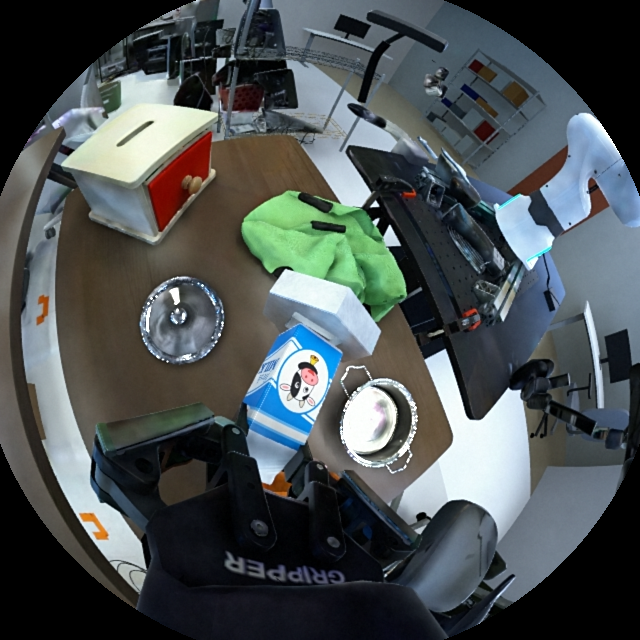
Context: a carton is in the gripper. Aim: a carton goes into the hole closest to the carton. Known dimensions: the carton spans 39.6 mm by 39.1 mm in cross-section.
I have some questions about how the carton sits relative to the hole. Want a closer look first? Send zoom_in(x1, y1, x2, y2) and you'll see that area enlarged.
zoom_in(160, 310, 380, 530)
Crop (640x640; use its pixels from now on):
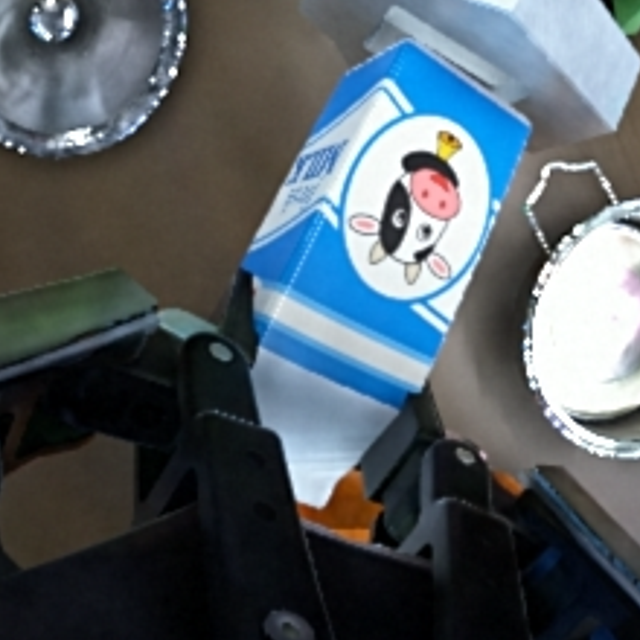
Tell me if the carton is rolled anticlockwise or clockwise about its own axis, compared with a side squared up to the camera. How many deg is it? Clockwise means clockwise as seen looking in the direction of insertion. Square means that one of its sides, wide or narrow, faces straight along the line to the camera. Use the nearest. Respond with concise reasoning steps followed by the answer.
Across its leading end, its midline runs from (376, 51) to (492, 133)
Square to the camera, that would run from (369, 61) to (503, 126)
So it's rolled about 21° clockwise
So: clockwise, 21°
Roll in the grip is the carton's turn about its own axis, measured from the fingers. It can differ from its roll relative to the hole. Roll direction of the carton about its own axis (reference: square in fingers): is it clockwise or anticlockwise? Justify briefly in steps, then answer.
Across its leading end, its midline runs from (376, 51) to (492, 133)
Square in the fingers, that would run from (373, 54) to (497, 131)
So it's rolled about 7° clockwise
So: clockwise
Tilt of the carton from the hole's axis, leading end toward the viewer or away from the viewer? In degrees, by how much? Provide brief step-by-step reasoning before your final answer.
If it were straight, the carton would be seen about 72° from end-on
It's seen about 65° from end-on
Its tail end leans 72 - 65 = 7° toward the viewer, so its leading end points away from the viewer
So: away, 7°
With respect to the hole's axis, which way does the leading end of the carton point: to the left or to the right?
left
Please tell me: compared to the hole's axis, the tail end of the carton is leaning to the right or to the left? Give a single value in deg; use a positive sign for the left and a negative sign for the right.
-2
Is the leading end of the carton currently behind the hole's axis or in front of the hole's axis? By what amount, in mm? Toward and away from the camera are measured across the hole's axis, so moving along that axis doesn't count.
Can't tell exactly from this view: probably between 9.0 mm in front and 1.0 mm behind. I'd look again from closer, or from another side.
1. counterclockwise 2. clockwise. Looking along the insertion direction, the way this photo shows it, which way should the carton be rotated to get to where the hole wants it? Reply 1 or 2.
1
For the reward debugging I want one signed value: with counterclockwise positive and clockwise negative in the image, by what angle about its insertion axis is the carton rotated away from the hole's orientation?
-11°
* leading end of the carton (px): (436, 94)
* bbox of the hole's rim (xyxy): [361, 3, 536, 118]
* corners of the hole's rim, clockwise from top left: (392, 3), (536, 92), (479, 118), (361, 46)
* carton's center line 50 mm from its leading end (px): (352, 267)
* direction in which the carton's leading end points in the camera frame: [0.38, -0.77, 0.52]
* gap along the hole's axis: 7.4 mm
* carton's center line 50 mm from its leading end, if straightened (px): (343, 265)
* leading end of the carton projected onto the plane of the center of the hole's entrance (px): (449, 70)
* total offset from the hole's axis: 2.4 mm
